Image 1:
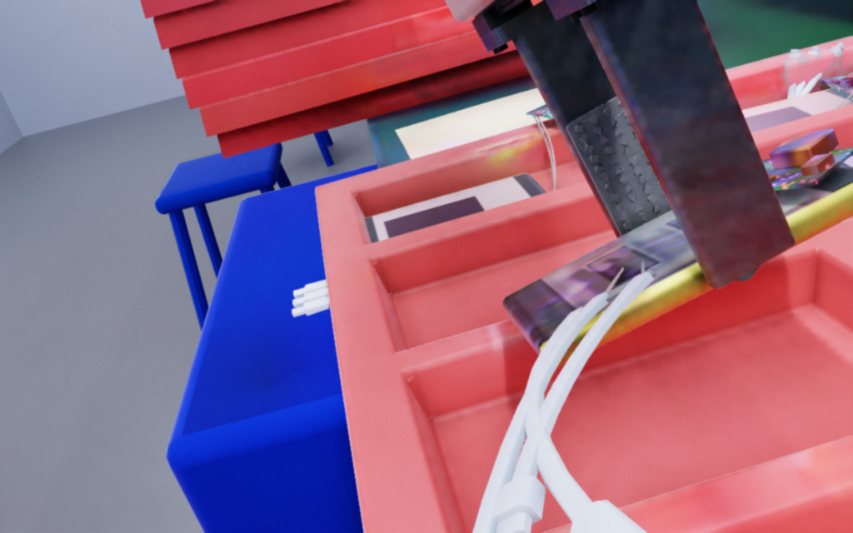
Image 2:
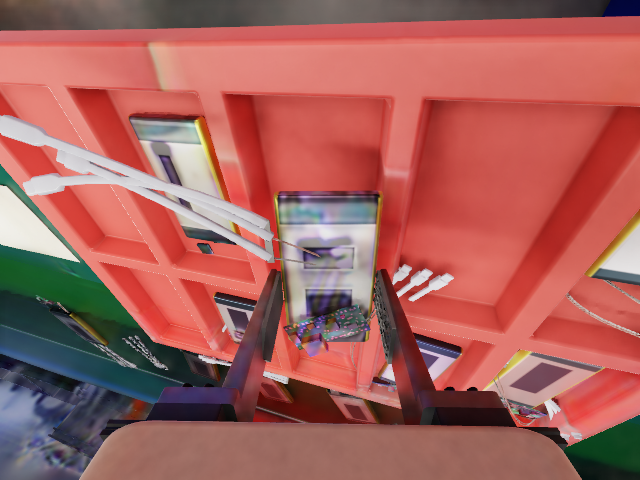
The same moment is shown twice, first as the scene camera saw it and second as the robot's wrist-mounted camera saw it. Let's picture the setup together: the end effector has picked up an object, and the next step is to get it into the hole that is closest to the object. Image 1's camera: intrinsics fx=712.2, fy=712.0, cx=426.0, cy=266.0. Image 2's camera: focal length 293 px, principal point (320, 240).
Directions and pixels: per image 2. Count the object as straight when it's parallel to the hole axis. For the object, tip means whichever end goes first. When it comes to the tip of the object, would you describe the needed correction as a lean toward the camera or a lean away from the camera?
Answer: Toward
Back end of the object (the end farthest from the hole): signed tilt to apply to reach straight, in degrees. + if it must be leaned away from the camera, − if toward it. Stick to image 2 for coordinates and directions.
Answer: 16°
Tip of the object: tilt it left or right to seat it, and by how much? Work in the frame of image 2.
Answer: Right by 10°
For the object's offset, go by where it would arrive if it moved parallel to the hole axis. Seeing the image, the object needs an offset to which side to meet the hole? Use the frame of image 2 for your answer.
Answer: The left
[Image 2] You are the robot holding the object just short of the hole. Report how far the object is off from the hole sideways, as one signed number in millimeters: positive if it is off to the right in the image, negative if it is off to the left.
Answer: +21.4 mm
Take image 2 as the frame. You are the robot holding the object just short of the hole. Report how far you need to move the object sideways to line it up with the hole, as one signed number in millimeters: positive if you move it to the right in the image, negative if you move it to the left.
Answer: -21.4 mm
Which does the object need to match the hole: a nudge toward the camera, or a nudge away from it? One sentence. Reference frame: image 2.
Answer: It needs a nudge toward the camera.
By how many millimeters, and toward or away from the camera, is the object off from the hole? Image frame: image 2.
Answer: 7.9 mm away from the camera.
